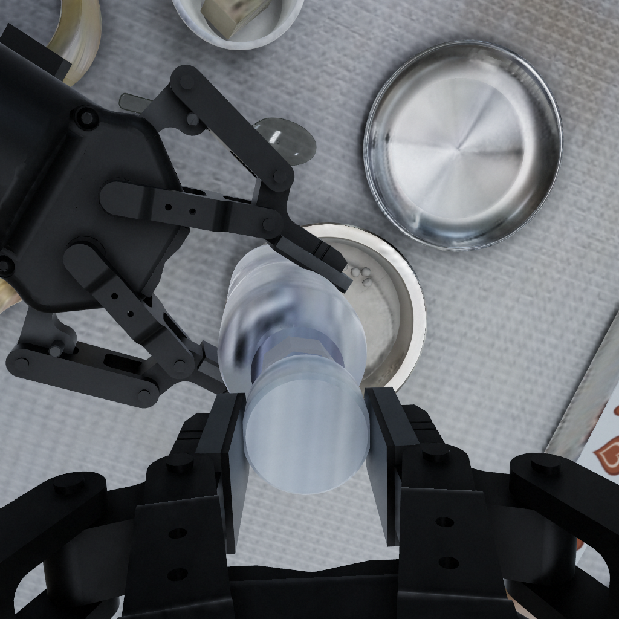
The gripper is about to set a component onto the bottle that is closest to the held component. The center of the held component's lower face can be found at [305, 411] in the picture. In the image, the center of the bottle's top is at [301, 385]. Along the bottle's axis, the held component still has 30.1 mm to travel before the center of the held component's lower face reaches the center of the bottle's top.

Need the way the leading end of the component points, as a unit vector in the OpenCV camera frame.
[-0.03, -0.21, 0.98]
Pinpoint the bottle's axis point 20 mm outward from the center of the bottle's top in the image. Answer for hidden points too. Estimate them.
[306, 409]
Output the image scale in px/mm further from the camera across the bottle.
3.1
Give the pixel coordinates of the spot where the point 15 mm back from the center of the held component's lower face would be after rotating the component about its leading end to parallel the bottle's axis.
[310, 434]
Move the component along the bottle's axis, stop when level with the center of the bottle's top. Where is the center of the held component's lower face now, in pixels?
[296, 376]
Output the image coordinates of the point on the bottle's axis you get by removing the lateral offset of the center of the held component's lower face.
[310, 423]
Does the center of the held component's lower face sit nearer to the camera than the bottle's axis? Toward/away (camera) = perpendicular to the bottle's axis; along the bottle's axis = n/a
Yes
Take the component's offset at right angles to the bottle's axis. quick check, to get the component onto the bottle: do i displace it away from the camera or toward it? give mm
away from the camera, 3.4 mm
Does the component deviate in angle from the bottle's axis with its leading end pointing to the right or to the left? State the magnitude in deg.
Right, 3.5°
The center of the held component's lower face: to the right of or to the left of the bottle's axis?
Left
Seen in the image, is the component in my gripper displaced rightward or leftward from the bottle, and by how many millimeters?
Leftward, 0.6 mm
